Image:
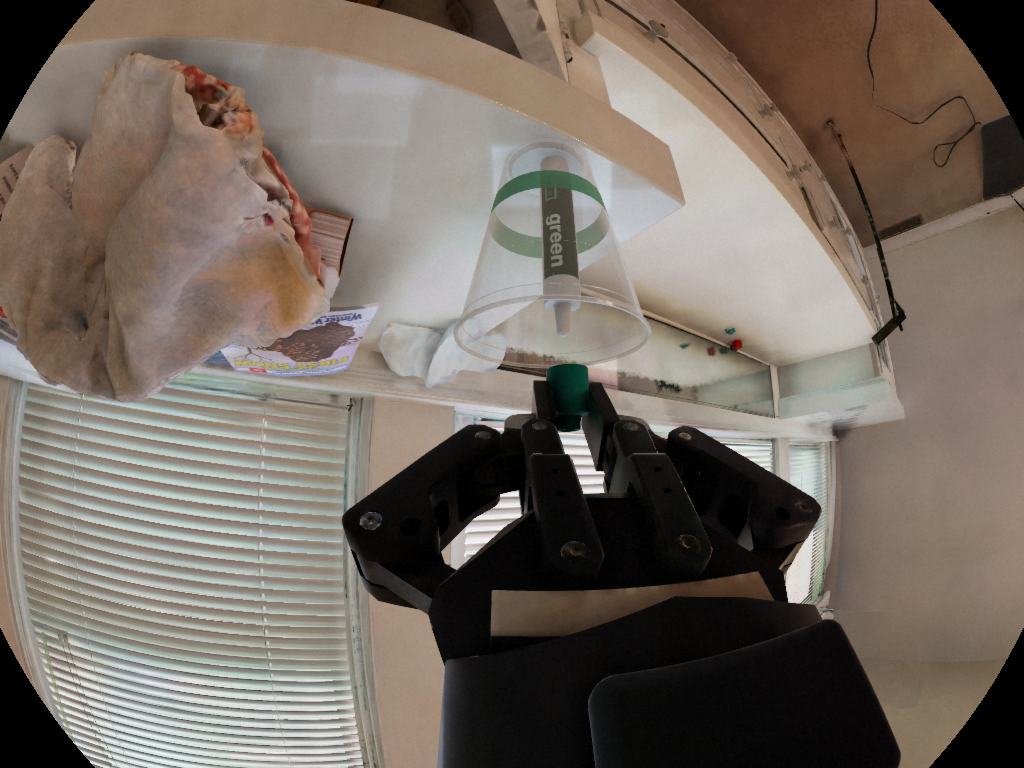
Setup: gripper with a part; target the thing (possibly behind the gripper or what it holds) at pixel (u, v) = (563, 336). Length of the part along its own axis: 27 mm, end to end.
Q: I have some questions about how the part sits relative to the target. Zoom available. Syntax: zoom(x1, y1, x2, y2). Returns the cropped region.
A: zoom(480, 290, 640, 450)
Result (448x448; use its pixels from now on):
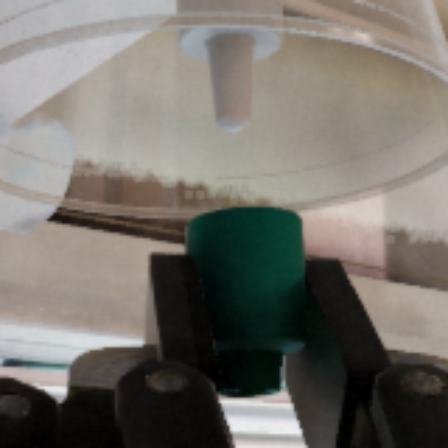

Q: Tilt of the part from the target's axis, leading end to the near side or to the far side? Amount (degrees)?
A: Far side, 0.9°

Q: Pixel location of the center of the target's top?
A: (233, 129)

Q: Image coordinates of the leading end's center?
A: (243, 220)

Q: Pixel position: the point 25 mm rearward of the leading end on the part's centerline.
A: (246, 379)

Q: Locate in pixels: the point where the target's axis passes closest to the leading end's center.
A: (235, 225)

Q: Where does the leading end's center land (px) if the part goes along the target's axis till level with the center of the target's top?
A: (241, 123)
